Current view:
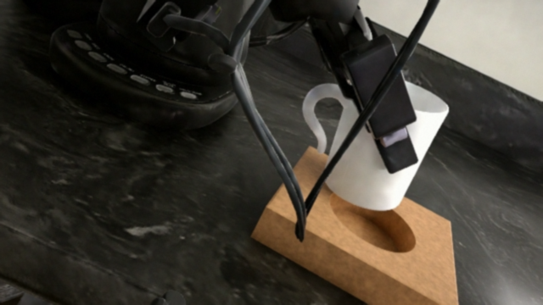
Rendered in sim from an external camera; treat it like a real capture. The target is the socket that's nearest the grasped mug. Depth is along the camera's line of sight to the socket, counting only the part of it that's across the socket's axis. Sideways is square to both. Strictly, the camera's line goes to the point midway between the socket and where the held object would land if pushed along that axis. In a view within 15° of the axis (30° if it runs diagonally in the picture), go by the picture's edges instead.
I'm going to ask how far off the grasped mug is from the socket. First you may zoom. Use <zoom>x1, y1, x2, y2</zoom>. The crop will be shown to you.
<zoom>260, 110, 440, 290</zoom>
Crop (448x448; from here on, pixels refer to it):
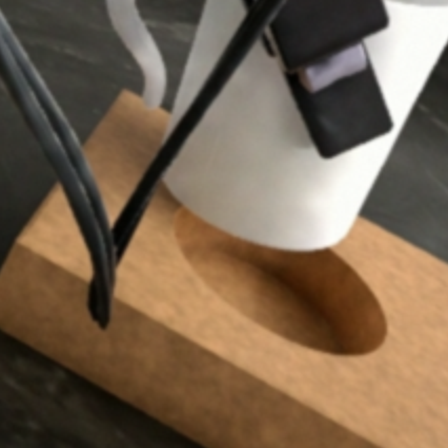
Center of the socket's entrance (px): (280, 271)
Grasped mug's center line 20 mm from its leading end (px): (272, 141)
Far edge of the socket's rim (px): (302, 229)
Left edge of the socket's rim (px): (178, 208)
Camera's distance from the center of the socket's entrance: 36.9 cm
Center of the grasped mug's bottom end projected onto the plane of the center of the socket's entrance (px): (244, 205)
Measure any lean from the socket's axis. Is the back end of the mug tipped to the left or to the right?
left
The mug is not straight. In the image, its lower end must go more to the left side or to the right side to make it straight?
left
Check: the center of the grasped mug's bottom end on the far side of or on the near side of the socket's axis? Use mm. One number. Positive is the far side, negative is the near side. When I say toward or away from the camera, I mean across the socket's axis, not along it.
28.0
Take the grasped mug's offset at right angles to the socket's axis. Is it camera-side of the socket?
No.
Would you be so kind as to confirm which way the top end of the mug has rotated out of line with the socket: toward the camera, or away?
Toward
